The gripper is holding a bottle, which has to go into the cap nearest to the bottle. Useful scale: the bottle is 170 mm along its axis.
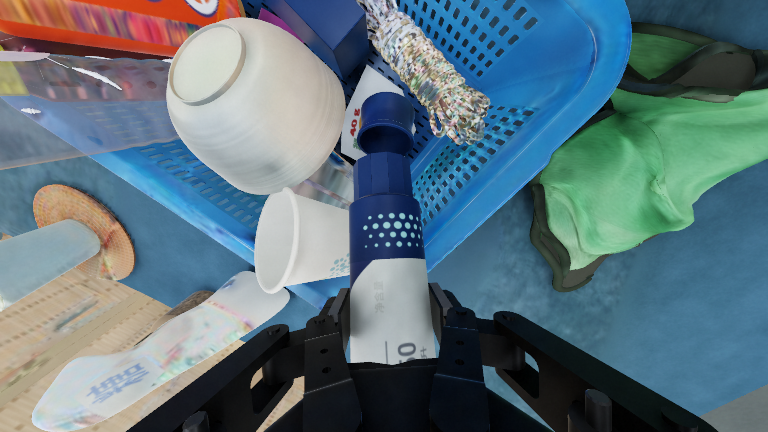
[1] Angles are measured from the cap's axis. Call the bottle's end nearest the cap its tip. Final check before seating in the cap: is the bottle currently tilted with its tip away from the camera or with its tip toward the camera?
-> It is tilted with its tip 3° toward the camera.
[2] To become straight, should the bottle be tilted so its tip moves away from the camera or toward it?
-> It should be tilted so its tip moves away from the camera.
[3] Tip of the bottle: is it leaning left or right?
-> Left.
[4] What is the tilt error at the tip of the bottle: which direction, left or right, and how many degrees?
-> Left, 7°
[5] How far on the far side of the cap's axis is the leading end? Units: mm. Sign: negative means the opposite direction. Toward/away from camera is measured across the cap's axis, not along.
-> -13.7
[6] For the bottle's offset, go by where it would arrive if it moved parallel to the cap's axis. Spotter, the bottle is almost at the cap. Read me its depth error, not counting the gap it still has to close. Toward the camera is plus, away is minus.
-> +13.7 mm
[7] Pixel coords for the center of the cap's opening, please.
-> [385, 143]
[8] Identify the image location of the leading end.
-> [381, 167]
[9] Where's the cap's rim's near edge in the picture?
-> [386, 125]
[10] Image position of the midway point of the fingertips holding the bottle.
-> [389, 302]
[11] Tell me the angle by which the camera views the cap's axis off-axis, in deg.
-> 53
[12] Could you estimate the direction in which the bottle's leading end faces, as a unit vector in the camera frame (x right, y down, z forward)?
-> [-0.06, -0.96, 0.29]
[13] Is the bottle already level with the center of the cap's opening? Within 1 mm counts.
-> No
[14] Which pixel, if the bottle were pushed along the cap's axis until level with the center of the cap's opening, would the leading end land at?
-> [384, 132]
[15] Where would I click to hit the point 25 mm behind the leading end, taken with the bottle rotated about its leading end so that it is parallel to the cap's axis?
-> [379, 198]
